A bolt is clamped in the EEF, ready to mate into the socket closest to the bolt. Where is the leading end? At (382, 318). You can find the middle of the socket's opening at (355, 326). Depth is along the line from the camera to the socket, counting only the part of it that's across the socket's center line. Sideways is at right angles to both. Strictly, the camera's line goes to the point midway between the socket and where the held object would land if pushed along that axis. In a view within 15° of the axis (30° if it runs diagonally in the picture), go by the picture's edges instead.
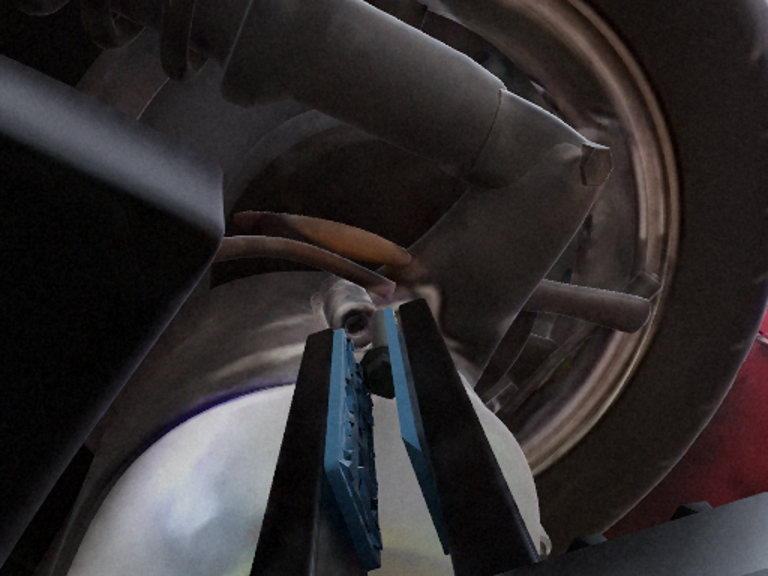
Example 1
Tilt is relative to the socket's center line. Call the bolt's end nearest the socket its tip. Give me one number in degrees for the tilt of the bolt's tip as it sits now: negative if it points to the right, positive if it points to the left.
-8°
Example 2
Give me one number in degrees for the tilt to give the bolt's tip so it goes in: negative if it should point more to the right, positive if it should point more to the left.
+8°
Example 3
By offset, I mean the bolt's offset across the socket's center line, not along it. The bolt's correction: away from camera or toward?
Away from the camera.
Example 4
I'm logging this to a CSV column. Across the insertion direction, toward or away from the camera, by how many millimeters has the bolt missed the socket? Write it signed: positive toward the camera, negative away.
4.0
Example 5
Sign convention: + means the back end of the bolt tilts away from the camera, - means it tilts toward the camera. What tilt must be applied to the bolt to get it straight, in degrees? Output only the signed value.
+8
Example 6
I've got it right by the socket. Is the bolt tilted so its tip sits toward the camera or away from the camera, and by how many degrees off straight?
Tip away from the camera, 8°
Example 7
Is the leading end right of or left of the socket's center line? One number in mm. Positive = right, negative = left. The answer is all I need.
7.5
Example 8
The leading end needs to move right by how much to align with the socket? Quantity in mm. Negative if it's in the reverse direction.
-7.5
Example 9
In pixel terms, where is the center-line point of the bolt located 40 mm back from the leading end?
(387, 381)
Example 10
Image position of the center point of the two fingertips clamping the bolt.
(379, 357)
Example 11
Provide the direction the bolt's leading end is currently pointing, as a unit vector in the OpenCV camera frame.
[-0.03, -0.28, 0.96]
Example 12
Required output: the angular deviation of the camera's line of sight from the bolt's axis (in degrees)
19°
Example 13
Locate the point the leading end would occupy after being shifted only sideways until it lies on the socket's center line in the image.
(362, 342)
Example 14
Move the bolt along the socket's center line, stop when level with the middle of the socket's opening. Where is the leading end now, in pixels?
(374, 303)
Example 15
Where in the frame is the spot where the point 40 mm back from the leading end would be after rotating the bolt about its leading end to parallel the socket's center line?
(421, 392)
